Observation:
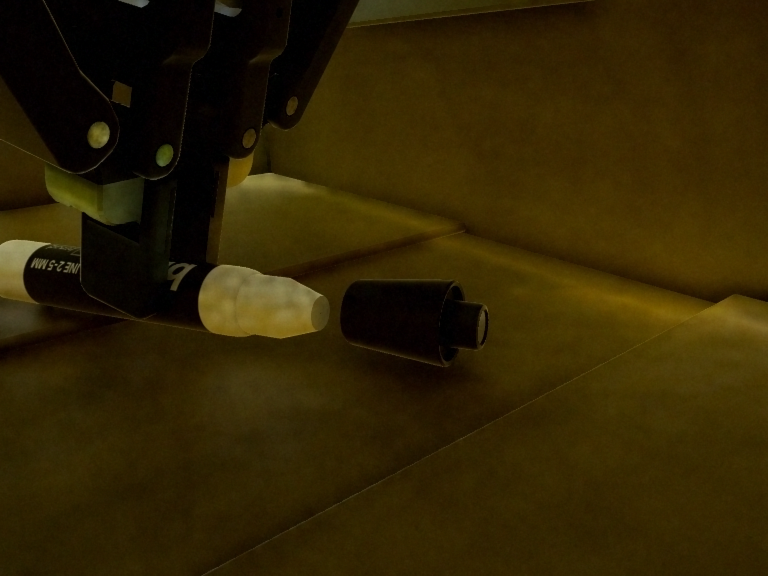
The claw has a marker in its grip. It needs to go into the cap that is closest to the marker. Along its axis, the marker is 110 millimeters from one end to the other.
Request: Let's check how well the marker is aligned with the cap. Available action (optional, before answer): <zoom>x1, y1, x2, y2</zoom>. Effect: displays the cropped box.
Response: <zoom>140, 190, 400, 450</zoom>
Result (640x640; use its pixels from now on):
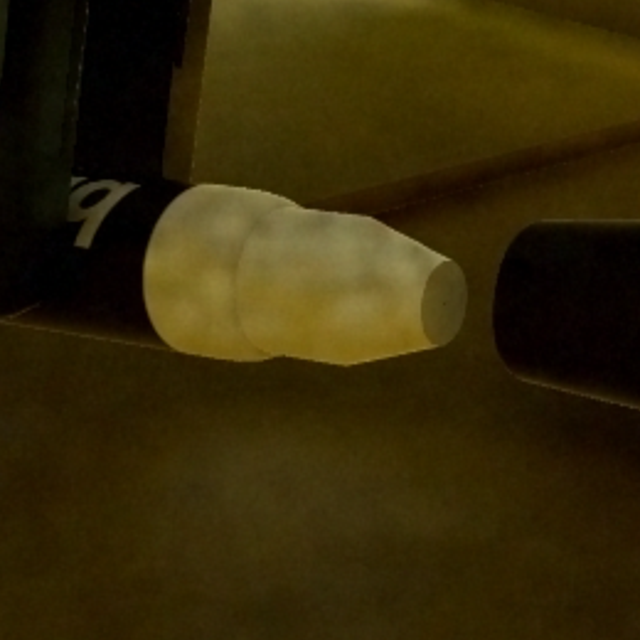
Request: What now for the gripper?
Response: Shift the marker 1 mm up in the image and 6 mm farther from the camera. Then push it straight in.
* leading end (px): [444, 303]
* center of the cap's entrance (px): [533, 299]
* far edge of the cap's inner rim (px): [565, 304]
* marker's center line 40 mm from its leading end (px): [118, 256]
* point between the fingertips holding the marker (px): [24, 236]
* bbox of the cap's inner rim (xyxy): [495, 223, 567, 376]
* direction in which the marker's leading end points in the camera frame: [0.89, 0.10, -0.43]
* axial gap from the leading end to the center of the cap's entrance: 6 mm
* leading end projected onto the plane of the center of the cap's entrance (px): [503, 310]
